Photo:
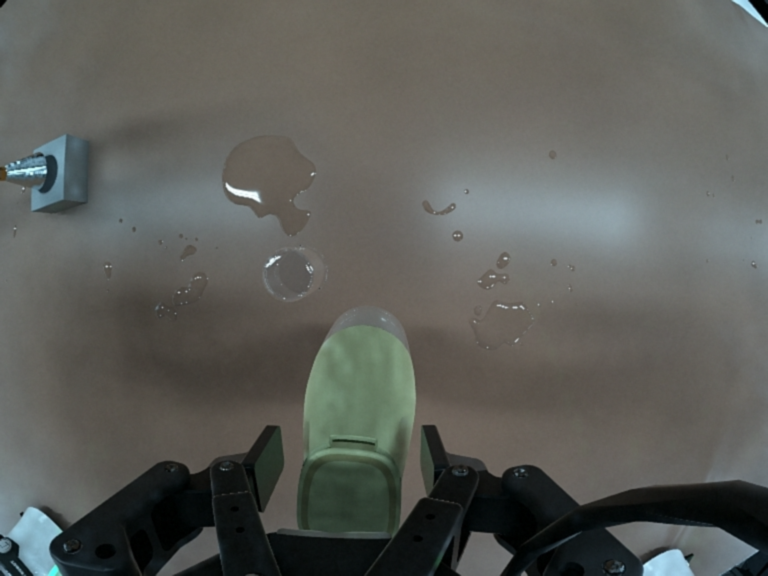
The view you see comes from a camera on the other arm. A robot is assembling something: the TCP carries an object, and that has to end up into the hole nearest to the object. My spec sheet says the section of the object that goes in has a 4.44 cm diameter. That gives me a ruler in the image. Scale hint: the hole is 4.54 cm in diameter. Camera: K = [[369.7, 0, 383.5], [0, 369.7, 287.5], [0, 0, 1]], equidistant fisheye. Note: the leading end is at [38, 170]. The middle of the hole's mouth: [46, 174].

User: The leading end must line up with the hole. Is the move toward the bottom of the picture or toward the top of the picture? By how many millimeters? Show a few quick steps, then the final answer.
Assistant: Leading end at [38, 170], hole at [46, 174]
Gap along the axis ≈ 6.2 mm
Pushed straight in, it lands at [41, 171]
Its miss has a component of 1.6 px toward the top of the picture
Scale that way ≈ 0.86 px/mm
Offset = 1.6 / 0.86 = 1.9 mm
Answer: down, 1.9 mm

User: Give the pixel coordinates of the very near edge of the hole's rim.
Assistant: [56, 176]

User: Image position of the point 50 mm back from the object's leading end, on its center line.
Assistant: [4, 173]

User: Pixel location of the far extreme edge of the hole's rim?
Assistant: [36, 172]

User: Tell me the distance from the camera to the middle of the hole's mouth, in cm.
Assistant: 49.8 cm

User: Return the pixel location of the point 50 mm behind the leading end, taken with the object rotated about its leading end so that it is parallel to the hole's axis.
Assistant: [6, 165]
